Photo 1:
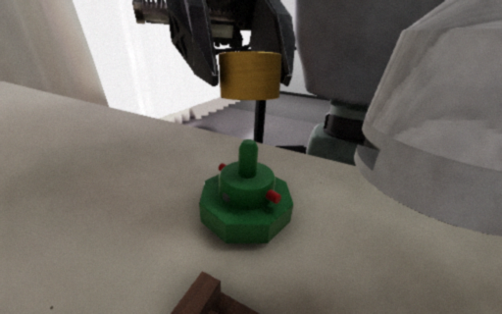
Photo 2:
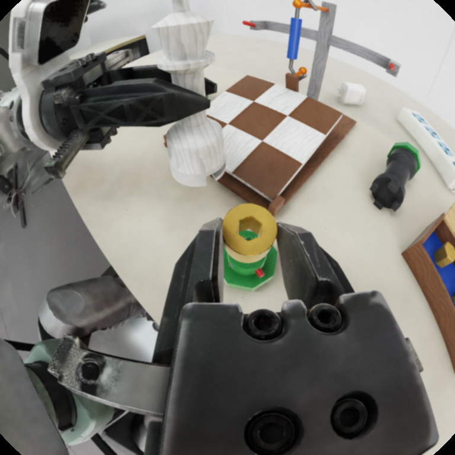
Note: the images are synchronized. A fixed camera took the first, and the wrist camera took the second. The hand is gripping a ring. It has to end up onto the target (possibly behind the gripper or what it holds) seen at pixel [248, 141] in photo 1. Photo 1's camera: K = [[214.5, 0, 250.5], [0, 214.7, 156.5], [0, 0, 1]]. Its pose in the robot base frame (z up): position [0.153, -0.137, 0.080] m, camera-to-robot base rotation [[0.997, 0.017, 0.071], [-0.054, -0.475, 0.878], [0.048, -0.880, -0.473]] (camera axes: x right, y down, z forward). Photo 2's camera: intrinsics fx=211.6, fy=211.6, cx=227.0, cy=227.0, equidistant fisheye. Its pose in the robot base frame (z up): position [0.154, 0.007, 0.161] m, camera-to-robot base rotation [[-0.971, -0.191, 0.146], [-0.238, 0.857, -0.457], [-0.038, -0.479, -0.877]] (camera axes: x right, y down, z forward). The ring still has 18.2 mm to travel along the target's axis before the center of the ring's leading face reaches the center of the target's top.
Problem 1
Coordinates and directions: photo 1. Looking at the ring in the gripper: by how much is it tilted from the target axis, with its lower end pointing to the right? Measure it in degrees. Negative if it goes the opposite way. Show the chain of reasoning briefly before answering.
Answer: Lower end at [249, 97]
10 mm back along its center line: [249, 72]
If it were straight, that would be at [250, 72]
The difference has a component of 1.0 px to the left
At about 2.37 px/mm, that's 1.0 / 2.37 = 0.4 mm
Its rear end leans asin(0.4 / 10) = 2° that way, so its lower end points to the right
Answer: 2
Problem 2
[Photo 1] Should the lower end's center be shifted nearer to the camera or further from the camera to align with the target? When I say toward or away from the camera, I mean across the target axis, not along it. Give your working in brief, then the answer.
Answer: Photo 1: lower end at [249, 97], target at [248, 141]
Photo 2: lower end at [247, 239], target at [248, 241]
Let g be the gap along the axis, d the offset away from photo 1's camera, and s the offset to the right in photo 1
s ≈ -0.5 mm
In photo 1 it looks 19.6 mm out along the axis: 0.91 g + 0.41 d = 19.6
In photo 2 it looks 1.1 mm out along the axis: 0.42 g - 0.9 d + 0.13 s = 1.1
Solving: g = 18.3 mm, d = 7.2 mm
Answer: Nearer
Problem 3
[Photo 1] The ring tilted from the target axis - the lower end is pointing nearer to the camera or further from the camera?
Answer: Nearer
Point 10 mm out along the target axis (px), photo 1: [249, 120]
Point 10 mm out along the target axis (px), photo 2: [249, 234]
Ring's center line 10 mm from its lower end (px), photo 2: [248, 233]
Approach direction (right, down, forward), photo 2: [0.04, 0.48, 0.88]
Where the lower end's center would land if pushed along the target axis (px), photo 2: [246, 252]
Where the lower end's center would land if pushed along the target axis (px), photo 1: [248, 135]
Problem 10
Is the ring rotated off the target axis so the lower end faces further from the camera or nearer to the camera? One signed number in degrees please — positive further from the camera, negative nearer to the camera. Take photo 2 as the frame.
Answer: 7
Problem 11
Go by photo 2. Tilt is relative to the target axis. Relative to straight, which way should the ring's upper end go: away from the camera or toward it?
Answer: Its upper end should go away from the camera.
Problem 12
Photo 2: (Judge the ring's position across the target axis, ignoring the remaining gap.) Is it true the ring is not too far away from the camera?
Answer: Yes
